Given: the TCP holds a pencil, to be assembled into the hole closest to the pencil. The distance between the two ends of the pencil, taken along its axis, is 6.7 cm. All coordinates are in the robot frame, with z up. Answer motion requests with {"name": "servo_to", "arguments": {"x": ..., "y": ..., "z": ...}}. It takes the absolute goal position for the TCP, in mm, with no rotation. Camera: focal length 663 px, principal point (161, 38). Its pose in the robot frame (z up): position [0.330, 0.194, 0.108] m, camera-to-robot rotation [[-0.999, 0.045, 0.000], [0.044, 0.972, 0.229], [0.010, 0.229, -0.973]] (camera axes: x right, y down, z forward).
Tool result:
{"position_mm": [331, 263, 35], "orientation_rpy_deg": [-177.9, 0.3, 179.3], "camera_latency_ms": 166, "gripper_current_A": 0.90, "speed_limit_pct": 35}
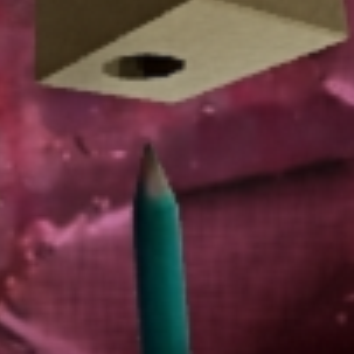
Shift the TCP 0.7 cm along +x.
{"name": "servo_to", "arguments": {"x": 338, "y": 263, "z": 35}}
